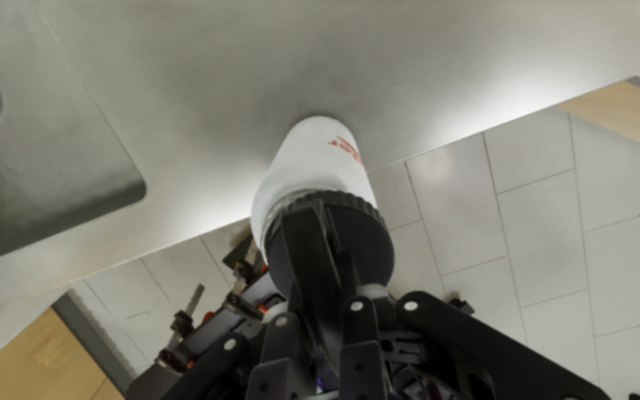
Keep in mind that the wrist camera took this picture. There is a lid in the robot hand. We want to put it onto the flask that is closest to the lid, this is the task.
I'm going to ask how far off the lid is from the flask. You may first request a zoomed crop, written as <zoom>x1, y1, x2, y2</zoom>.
<zoom>170, 120, 450, 400</zoom>
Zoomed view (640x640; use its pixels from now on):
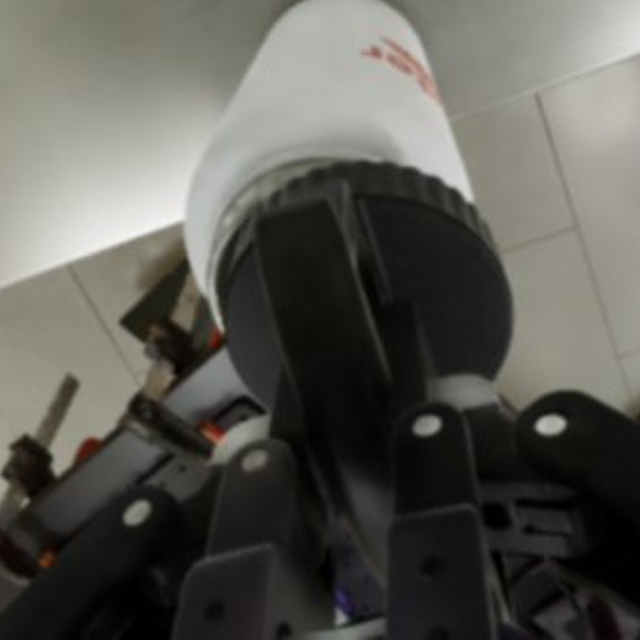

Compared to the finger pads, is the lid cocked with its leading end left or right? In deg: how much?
right, 1°

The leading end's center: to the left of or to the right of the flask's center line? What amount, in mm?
right, 11 mm

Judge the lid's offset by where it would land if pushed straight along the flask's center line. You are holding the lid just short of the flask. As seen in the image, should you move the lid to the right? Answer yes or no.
No

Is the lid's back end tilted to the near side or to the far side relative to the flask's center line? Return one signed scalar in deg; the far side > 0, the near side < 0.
0

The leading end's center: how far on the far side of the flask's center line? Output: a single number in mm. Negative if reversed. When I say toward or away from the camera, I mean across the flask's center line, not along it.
-5

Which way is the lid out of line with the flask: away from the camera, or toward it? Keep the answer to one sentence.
It is out of line toward the camera.
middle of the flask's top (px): [324, 292]
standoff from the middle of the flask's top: 2 mm
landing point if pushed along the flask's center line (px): [366, 277]
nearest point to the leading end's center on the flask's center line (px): [323, 296]
